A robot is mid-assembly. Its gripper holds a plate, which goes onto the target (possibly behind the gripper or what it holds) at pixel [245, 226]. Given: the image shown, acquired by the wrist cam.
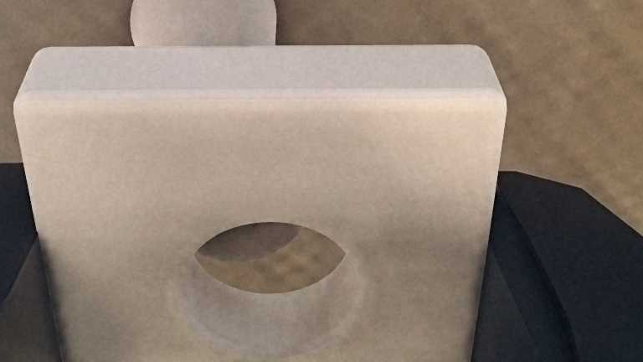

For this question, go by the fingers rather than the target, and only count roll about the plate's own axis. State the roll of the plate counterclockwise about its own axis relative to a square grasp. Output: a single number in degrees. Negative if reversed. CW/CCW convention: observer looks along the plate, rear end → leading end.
+1
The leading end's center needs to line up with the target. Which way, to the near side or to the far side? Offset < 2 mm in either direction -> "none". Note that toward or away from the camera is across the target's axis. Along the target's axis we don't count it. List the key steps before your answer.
Leading end at (265, 228), target at (245, 226)
Gap along the axis ≈ 5.6 mm
Pushed straight on, it lands at (259, 199)
Its miss has a component of 23.6 px to the near side
Scale that way ≈ 7.23 px/mm
Offset = 23.6 / 7.23 = 3.3 mm
=> Far side
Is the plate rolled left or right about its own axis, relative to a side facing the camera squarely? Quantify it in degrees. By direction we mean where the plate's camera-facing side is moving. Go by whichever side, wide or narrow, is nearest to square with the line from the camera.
Left, 1°
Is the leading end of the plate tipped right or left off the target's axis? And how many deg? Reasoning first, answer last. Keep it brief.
Leading end at (265, 228)
10 mm back along its center line: (265, 292)
If it were straight, that would be at (279, 286)
The difference has a component of 14.8 px left
At about 10.14 px/mm, that's 14.8 / 10.14 = 1.5 mm
Its rear end leans asin(1.5 / 10) = 9° that way, so its leading end points right
=> Right, 9°
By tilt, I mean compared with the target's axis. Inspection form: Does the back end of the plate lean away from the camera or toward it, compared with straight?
The back end leans 3° away from the camera.
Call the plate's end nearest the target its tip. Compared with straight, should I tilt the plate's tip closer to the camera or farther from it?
Farther from the camera.
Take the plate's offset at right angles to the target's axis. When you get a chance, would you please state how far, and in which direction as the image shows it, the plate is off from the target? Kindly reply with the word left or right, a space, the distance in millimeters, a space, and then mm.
right 2.2 mm
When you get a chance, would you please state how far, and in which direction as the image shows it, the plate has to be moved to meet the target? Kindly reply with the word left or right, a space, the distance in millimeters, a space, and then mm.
left 2.2 mm
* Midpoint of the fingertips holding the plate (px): (266, 240)
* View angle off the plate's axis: 39°
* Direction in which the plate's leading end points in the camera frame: [-0.01, -0.54, 0.84]
